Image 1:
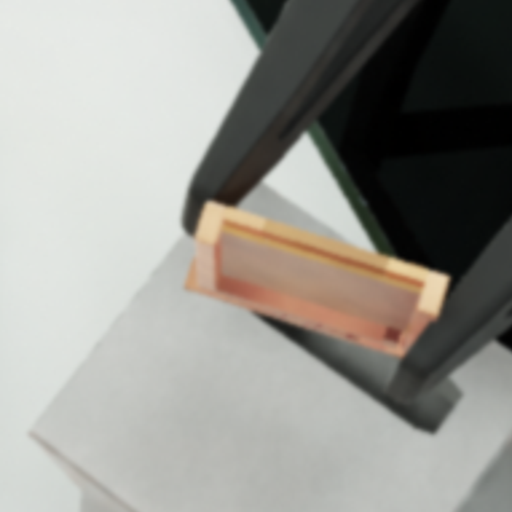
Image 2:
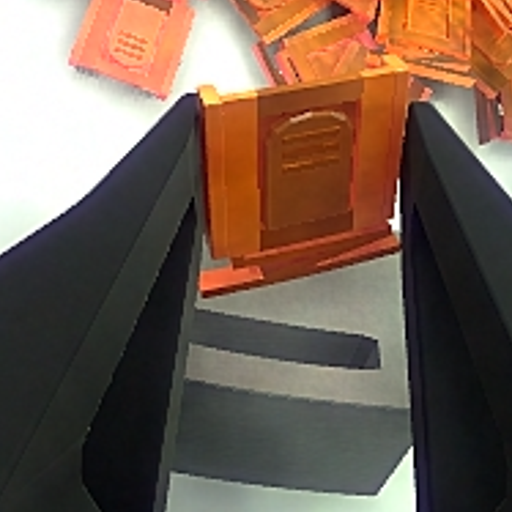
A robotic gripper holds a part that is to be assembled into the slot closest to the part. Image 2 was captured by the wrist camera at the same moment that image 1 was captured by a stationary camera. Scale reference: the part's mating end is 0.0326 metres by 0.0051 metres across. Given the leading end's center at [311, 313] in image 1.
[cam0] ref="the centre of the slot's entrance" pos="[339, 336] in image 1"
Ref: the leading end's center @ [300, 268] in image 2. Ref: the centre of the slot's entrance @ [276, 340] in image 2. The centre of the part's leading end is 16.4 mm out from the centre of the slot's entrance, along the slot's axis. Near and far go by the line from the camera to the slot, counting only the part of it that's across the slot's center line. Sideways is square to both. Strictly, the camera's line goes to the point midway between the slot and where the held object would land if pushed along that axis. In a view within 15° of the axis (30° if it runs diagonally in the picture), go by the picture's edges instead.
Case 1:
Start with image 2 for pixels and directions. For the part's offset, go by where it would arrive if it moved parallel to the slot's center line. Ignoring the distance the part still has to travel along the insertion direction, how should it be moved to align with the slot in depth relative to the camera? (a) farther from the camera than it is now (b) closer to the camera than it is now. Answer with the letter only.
b
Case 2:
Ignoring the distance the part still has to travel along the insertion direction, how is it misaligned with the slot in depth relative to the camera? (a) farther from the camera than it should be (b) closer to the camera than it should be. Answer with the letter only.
a
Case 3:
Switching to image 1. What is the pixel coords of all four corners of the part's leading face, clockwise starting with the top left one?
[193, 259], [440, 337], [431, 368], [183, 289]
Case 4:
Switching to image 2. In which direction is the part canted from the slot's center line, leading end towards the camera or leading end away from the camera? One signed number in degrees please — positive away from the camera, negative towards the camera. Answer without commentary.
+3.4
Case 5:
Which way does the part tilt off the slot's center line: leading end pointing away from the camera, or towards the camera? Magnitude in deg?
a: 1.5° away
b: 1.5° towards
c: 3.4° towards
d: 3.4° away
d
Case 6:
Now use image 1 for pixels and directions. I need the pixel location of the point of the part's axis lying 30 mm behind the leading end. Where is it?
[320, 267]
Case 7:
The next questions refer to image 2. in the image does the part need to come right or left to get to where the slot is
right
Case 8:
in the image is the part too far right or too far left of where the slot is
too far left
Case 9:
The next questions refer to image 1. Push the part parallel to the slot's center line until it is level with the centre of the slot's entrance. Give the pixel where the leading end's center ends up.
[330, 350]
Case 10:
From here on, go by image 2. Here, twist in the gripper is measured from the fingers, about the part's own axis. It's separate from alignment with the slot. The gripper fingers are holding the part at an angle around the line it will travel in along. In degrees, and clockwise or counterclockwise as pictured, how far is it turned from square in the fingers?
21.3 degrees, counterclockwise
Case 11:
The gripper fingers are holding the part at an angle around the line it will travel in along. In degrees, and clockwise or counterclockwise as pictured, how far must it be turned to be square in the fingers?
21.3 degrees, clockwise
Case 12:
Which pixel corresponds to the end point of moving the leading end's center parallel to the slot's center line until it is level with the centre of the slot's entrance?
[276, 330]
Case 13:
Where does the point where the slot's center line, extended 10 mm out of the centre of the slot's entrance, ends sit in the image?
[291, 304]
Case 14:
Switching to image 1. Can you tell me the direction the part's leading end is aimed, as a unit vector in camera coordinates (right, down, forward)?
[0.00, 0.31, 0.95]
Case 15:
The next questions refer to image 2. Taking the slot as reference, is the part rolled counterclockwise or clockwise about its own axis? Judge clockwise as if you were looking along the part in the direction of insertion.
counterclockwise
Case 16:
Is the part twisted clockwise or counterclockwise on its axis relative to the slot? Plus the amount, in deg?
counterclockwise, 19.7°
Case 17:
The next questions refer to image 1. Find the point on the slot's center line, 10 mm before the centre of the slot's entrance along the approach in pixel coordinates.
[329, 313]
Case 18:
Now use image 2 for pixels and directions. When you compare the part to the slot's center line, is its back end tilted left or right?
left
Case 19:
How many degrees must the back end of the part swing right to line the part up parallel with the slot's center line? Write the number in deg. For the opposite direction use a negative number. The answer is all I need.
+12.4
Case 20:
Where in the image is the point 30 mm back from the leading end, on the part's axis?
[305, 115]
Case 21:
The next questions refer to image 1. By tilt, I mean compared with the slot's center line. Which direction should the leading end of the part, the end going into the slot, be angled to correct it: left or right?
right
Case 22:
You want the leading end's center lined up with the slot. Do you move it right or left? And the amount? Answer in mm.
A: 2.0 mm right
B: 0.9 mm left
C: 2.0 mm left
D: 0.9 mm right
A
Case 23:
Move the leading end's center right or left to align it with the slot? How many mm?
right, 2.0 mm
